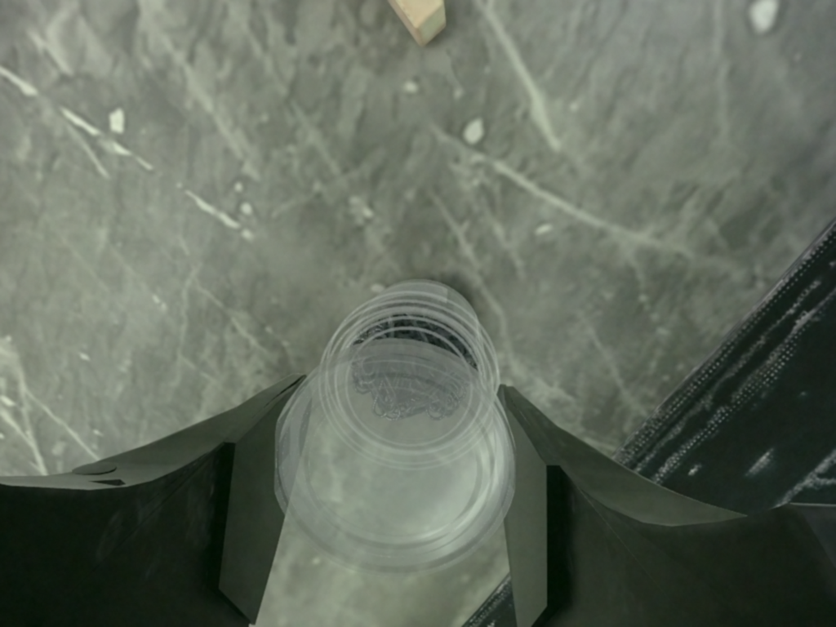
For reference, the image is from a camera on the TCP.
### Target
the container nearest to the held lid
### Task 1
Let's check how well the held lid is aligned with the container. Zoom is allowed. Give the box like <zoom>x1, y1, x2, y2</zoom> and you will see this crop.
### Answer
<zoom>240, 270, 570, 600</zoom>
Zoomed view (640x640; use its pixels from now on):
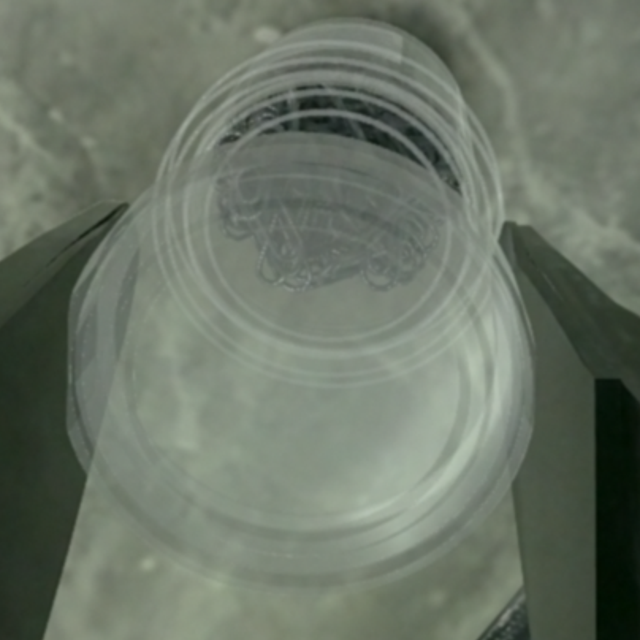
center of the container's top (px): (326, 231)
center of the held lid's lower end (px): (303, 343)
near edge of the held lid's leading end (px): (348, 136)
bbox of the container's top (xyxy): [181, 89, 474, 362]
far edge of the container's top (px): (298, 359)
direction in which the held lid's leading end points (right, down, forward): [0.04, -0.21, 0.98]
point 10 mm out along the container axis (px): (320, 257)
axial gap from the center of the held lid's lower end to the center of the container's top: 32 mm
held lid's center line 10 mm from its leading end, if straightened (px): (294, 385)
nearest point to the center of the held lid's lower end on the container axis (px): (304, 329)
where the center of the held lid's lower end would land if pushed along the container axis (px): (325, 243)

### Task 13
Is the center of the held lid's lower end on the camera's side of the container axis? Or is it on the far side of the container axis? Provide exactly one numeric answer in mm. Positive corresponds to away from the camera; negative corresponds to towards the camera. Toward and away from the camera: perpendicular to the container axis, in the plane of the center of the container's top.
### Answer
+2

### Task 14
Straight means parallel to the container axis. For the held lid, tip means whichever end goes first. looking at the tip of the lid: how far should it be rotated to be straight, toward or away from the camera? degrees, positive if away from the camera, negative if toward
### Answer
-3°
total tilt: 3 degrees
